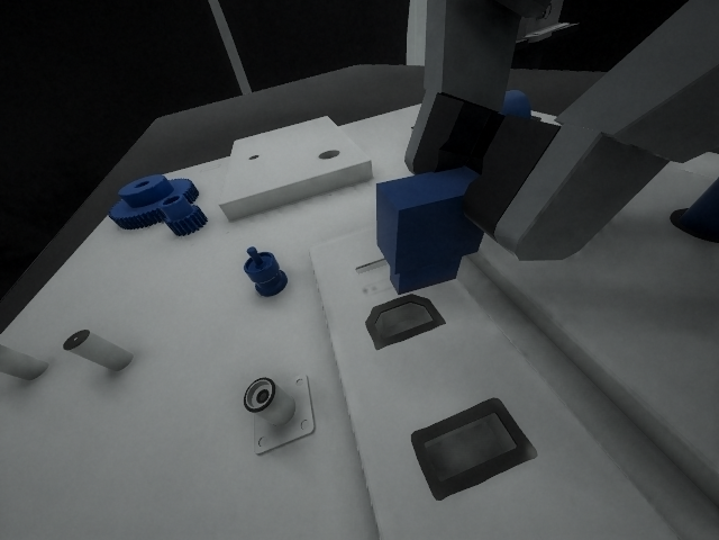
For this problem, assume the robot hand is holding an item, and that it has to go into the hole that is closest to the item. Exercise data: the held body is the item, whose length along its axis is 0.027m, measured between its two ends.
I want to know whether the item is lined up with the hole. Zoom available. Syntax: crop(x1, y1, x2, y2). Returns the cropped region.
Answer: crop(320, 170, 570, 420)
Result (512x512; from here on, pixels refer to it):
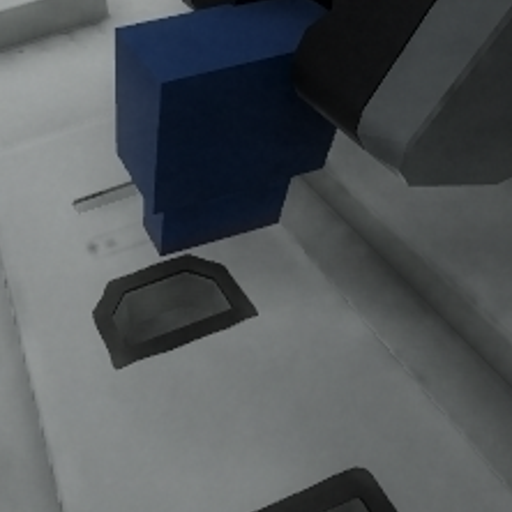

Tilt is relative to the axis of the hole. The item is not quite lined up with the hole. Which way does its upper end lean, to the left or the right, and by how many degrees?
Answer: To the right, 5°

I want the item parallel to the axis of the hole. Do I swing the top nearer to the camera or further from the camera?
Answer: Nearer

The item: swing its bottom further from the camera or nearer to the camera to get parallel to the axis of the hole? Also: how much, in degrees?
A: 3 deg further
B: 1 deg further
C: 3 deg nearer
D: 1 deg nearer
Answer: A

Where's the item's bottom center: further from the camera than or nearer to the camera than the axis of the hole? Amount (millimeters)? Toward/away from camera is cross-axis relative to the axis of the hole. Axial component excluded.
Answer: 1.6 mm further

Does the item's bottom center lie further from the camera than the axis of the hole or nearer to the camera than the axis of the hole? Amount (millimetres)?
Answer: 1.6 mm further

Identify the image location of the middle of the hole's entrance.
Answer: (167, 302)

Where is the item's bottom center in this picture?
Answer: (206, 219)

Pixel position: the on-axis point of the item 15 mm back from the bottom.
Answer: (220, 129)

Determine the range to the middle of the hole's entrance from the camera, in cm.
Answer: 8.3 cm

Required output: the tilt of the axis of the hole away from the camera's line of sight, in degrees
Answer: 32

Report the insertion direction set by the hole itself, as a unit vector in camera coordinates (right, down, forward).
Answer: [0.16, 0.69, 0.71]

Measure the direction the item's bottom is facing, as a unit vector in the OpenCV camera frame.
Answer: [0.07, 0.72, 0.69]

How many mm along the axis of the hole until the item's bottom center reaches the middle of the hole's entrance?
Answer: 18.6 mm

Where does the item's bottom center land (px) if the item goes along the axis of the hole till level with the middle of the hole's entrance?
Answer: (204, 295)
